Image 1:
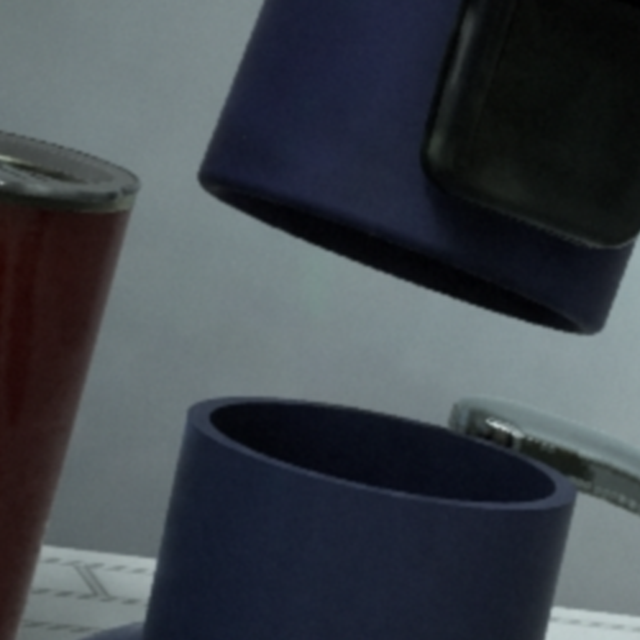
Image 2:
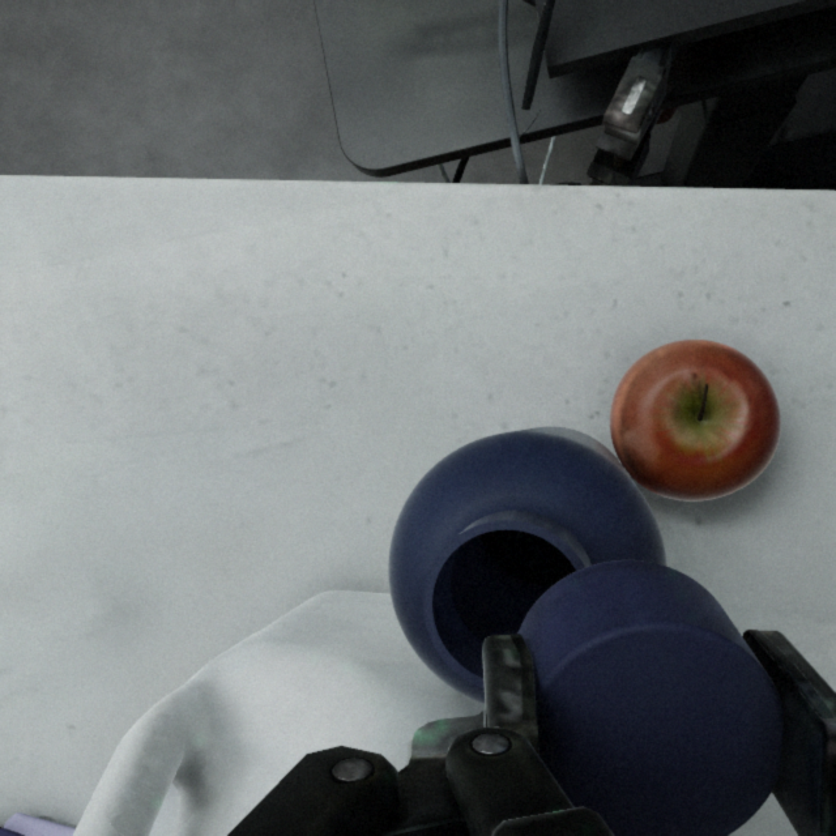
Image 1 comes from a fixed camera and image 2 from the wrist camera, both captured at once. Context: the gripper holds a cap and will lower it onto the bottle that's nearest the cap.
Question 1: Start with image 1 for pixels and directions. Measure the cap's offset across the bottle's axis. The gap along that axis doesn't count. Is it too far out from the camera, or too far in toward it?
Too far out from the camera, 24 mm.
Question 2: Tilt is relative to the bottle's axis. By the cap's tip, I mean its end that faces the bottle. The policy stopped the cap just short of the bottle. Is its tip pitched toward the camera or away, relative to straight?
Its tip is pitched toward the camera.
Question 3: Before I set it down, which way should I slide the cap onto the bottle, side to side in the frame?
Right
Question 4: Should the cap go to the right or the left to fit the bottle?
It should go to the right.
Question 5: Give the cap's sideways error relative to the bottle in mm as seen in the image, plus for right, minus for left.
-2 mm
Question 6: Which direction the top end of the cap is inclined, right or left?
It is inclined to the right.
